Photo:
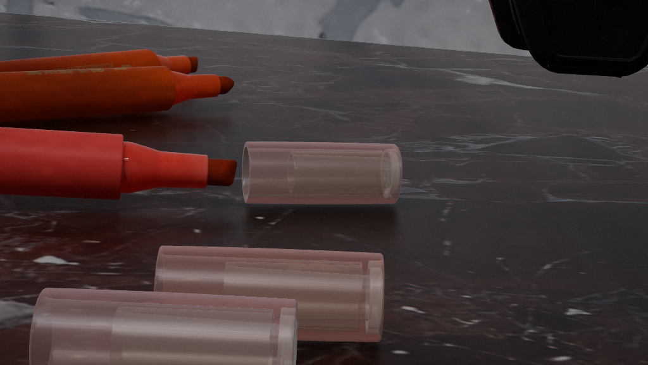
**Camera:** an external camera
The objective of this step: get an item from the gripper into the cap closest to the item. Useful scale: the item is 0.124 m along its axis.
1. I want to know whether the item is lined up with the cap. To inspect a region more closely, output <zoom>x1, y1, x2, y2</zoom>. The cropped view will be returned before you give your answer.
<zoom>90, 90, 270, 270</zoom>
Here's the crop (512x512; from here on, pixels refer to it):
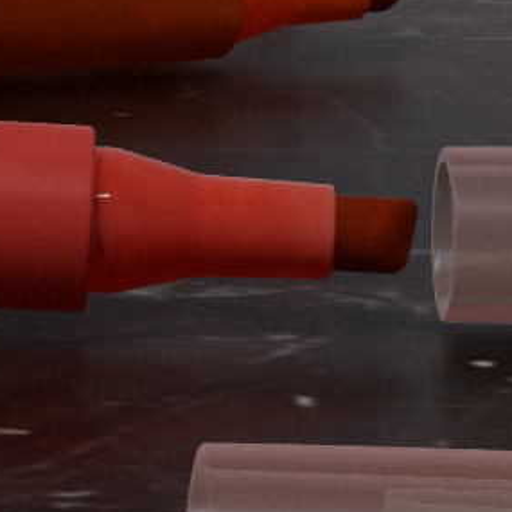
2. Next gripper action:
Swing the item's tail end 2.8° down in the image, pivoting on its leading end. Move the item 2 mm away from the camera. Then push it straight in.
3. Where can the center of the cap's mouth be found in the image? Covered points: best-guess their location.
(442, 234)
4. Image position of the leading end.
(416, 236)
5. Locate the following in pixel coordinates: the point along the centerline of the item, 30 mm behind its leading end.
(40, 216)
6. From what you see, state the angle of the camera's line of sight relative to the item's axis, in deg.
82.2°
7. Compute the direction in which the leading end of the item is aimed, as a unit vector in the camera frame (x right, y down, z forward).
[0.98, 0.05, 0.21]
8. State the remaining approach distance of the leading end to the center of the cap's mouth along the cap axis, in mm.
2 mm
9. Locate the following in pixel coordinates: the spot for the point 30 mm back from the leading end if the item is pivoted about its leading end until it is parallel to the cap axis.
(39, 235)
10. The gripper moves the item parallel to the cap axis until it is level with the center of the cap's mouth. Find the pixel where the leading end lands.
(445, 236)
